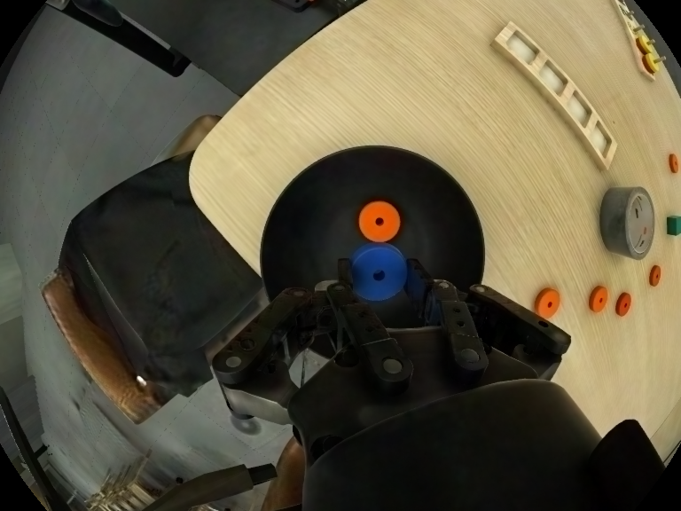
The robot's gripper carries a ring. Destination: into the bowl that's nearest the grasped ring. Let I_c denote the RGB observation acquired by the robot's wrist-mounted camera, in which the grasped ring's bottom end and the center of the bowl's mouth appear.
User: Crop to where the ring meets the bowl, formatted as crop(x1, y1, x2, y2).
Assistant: crop(210, 80, 610, 480)
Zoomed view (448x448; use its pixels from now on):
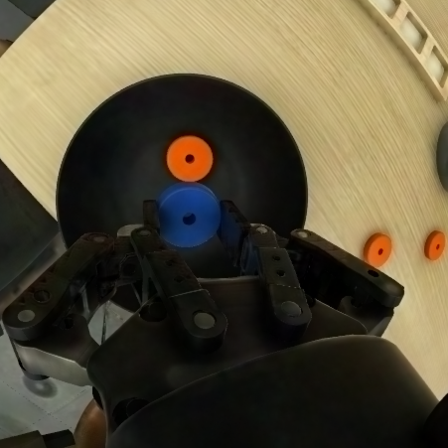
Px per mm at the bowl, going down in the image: 1.5
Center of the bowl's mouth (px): [185, 207]

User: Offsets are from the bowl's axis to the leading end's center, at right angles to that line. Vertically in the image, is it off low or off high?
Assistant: High

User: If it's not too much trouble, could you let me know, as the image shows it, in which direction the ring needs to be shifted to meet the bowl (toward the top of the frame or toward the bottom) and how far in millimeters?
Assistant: Toward the bottom of the frame, 1.5 mm

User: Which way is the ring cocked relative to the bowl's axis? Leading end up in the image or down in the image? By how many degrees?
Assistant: Up, 12°

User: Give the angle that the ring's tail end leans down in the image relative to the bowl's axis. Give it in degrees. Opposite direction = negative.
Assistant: 12
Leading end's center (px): [186, 211]
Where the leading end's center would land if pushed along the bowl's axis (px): [184, 205]

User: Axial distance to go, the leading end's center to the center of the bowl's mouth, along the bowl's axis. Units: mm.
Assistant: Unclear from nearly end-on: about 0 to 20 mm. A look from the side would settle it.
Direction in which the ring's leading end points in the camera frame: [-0.04, -0.37, 0.93]
